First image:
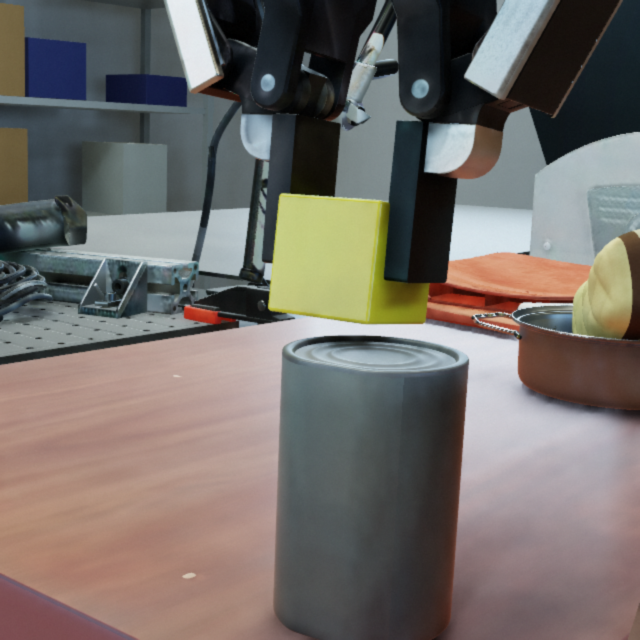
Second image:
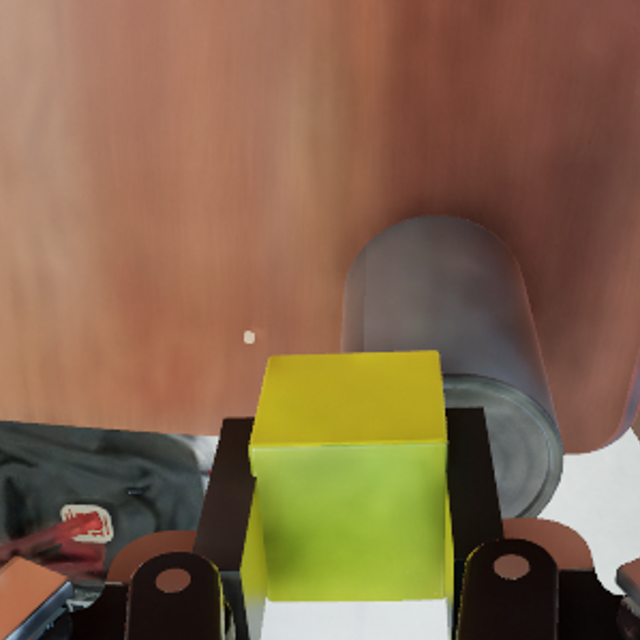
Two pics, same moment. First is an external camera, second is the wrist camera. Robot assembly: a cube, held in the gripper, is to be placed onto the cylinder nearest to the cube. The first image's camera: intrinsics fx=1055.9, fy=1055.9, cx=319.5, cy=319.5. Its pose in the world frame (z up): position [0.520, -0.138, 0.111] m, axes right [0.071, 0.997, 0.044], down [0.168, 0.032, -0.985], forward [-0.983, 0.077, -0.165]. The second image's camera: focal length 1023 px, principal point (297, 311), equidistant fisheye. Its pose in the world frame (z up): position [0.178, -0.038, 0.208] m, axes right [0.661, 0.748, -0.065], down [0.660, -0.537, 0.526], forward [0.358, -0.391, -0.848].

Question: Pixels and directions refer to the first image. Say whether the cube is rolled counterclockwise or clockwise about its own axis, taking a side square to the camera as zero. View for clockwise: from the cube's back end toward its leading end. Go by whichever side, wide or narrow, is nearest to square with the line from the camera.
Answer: clockwise

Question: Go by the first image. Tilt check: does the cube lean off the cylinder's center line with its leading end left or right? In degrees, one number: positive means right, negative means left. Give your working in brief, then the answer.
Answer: Leading end at (347, 317)
20 mm back along its center line: (356, 237)
If it were straight, that would be at (351, 237)
The difference has a component of 4.3 px right
At about 4.04 px/mm, that's 4.3 / 4.04 = 1.1 mm
Its back end leans asin(1.1 / 20) = 3° that way, so its leading end points left
=> -3

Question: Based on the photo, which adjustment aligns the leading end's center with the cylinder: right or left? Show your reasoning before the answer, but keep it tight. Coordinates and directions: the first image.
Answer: Leading end at (347, 317), cylinder at (375, 355)
Gap along the axis ≈ 5.2 mm
Pushed straight on, it lands at (346, 337)
Its miss has a component of 29.1 px left
Scale that way ≈ 4.15 px/mm
Offset = 29.1 / 4.15 = 7.0 mm
=> right

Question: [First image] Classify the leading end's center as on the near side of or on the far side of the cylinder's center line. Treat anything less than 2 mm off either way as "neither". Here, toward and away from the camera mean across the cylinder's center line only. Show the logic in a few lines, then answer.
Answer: The first image: leading end at (347, 317), cylinder at (375, 355)
The second image: leading end at (357, 428), cylinder at (449, 468)
Let g be the gap along the axis, d the offset away from the first image's camera, and s the offset to the right in the first image
s ≈ -7.0 mm
In the first image it looks 9.1 mm out along the axis: 0.98 g + 0.2 d = 9.1
In the second image it looks -8.3 mm out along the axis: 0.65 g - 0.68 d - 0.33 s = -8.3
Solving: g = 5.1 mm, d = 20.5 mm
=> far side

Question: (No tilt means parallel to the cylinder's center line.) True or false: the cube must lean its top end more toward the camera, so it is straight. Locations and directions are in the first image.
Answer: True

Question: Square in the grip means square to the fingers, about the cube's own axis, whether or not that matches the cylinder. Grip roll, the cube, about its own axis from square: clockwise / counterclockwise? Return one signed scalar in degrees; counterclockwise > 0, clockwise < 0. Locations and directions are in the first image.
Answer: 0
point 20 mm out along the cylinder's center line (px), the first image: (379, 269)
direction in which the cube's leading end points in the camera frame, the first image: [-0.10, 0.99, 0.07]
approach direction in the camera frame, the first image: [-0.04, 0.99, 0.17]
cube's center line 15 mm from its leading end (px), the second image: (354, 477)
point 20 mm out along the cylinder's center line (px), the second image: (455, 544)
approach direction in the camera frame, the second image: [0.07, -0.53, 0.85]
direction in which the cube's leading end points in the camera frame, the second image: [0.08, -0.43, 0.90]
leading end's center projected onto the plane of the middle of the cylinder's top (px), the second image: (358, 410)
